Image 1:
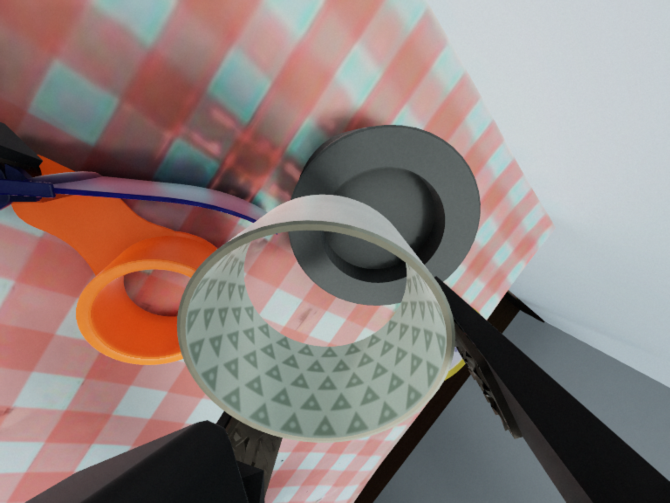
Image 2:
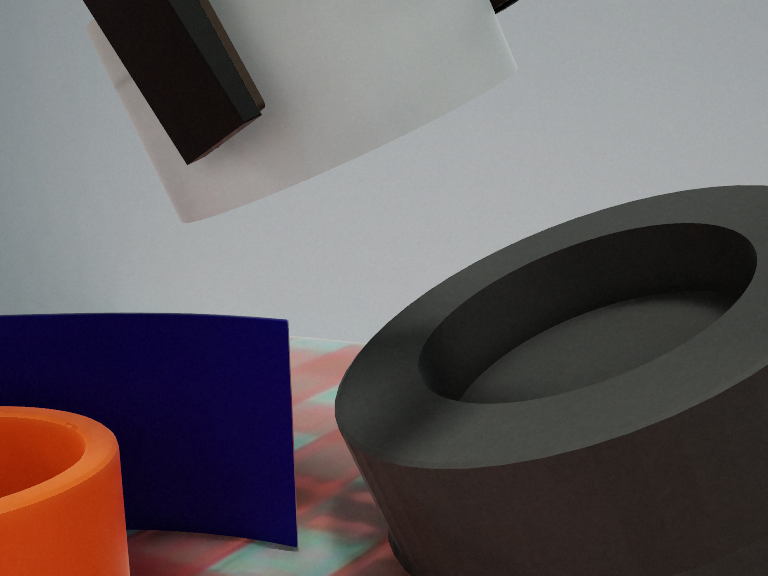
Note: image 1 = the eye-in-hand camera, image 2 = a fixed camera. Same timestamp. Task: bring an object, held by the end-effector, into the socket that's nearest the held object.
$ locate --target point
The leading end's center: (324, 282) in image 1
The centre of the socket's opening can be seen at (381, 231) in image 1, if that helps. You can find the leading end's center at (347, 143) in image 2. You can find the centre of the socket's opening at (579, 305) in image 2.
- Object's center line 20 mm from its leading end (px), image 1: (321, 307)
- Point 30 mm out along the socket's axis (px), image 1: (389, 251)
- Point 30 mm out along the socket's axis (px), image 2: (535, 193)
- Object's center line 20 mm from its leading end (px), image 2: (309, 58)
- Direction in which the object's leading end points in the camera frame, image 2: [0.41, 0.89, 0.21]
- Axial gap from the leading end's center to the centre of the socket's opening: 59.4 mm
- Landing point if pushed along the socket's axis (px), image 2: (448, 370)
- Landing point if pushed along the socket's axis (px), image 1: (330, 233)

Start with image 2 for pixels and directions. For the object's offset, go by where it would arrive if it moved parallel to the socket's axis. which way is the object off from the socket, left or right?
left

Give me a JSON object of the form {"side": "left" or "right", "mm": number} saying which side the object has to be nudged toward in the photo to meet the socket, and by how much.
{"side": "right", "mm": 34.5}

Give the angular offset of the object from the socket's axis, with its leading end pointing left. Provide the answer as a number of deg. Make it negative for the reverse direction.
-1

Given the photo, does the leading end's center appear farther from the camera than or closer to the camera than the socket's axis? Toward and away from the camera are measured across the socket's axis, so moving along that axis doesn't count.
Closer

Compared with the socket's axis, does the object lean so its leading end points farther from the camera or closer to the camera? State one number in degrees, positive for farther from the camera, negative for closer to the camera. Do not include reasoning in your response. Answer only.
-6

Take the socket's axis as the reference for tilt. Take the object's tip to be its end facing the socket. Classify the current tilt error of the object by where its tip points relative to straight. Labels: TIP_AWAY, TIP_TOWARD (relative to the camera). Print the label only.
TIP_TOWARD
